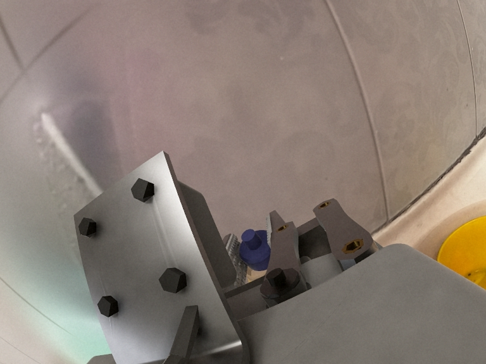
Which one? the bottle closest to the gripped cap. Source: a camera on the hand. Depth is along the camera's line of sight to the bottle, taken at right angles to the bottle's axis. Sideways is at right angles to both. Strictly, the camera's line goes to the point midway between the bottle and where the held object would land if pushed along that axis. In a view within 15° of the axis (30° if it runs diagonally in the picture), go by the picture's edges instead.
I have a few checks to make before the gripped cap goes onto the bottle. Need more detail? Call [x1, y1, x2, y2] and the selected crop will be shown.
[210, 220, 310, 320]
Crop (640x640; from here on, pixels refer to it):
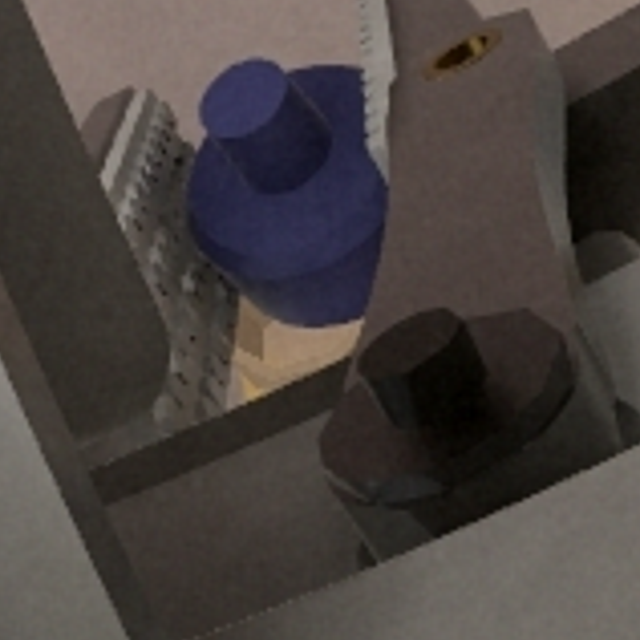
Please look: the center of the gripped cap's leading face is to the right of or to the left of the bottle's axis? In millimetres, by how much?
8.3 mm right
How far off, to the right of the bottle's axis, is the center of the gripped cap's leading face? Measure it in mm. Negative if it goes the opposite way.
8.3
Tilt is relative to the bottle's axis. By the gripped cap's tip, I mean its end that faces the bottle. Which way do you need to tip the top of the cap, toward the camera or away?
away
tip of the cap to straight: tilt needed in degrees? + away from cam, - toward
-4°
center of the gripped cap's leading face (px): (341, 220)
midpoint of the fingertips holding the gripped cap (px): (304, 122)
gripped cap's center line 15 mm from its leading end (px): (276, 139)
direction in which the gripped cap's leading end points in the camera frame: [0.47, 0.71, 0.53]
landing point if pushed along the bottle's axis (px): (375, 266)
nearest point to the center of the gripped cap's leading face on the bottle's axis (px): (266, 256)
